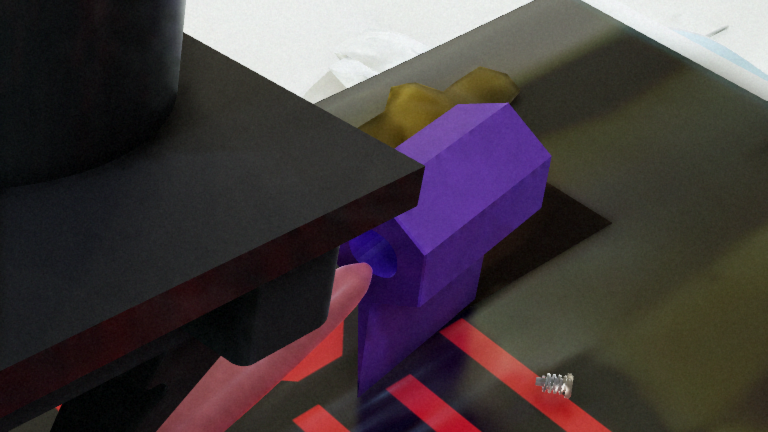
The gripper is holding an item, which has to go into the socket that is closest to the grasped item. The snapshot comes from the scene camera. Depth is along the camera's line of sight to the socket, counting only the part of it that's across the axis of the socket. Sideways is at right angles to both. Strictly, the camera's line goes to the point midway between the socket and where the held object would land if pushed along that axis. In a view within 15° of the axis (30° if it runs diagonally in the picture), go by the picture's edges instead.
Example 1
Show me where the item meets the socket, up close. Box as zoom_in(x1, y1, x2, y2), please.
zoom_in(310, 180, 460, 330)
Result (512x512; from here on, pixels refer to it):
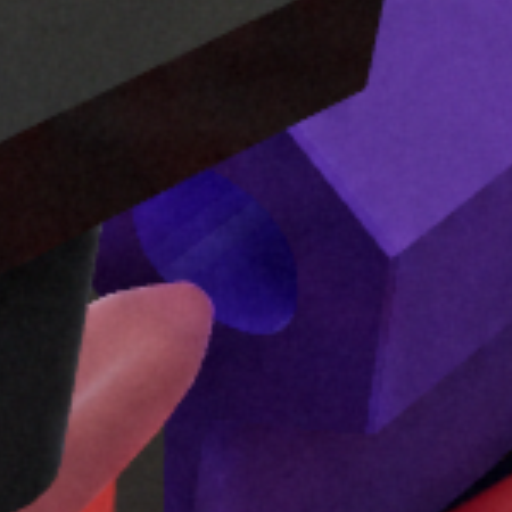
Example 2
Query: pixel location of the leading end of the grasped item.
(196, 300)
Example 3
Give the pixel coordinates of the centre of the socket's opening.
(214, 245)
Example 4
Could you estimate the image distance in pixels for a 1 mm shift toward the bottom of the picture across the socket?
17.3
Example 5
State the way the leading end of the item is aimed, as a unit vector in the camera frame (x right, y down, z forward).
[0.65, -0.54, 0.54]
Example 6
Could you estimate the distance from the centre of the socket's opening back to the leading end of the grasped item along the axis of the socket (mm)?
5
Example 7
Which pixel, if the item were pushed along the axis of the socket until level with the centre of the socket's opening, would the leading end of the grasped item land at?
(257, 253)
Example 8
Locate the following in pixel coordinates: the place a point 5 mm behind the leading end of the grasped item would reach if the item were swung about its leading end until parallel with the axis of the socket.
(139, 343)
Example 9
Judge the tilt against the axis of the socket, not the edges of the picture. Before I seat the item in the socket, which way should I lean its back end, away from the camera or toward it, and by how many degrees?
Toward the camera, by 5 degrees.
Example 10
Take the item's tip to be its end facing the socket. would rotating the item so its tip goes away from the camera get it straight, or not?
yes
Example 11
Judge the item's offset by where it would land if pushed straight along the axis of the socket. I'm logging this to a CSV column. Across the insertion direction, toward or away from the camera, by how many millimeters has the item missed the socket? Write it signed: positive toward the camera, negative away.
3
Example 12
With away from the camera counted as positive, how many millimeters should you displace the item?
3 mm
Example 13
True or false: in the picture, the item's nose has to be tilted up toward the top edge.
False
